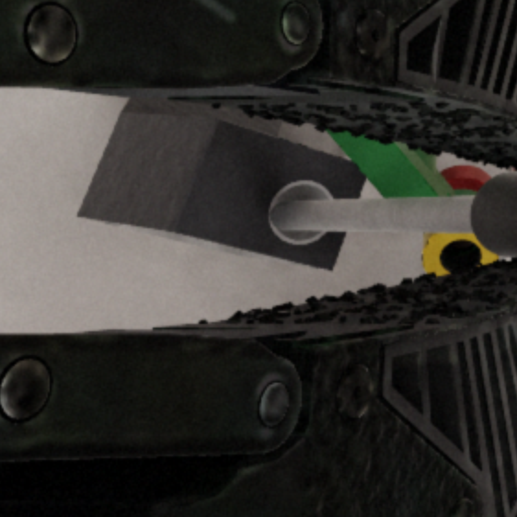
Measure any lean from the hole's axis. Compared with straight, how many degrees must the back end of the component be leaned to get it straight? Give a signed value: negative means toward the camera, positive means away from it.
+10°
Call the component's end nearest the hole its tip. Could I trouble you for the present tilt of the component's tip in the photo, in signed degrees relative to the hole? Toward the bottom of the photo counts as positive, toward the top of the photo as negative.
+3°
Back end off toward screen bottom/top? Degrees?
Toward screen top, 3°
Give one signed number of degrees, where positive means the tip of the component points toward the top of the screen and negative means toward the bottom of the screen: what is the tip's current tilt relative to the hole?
-3
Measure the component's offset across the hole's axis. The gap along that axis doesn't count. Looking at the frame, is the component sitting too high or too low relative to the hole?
Too low
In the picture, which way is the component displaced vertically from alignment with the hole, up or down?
Down
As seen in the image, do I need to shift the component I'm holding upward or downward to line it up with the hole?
upward
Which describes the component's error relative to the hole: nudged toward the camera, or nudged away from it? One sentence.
It's nudged toward the camera.
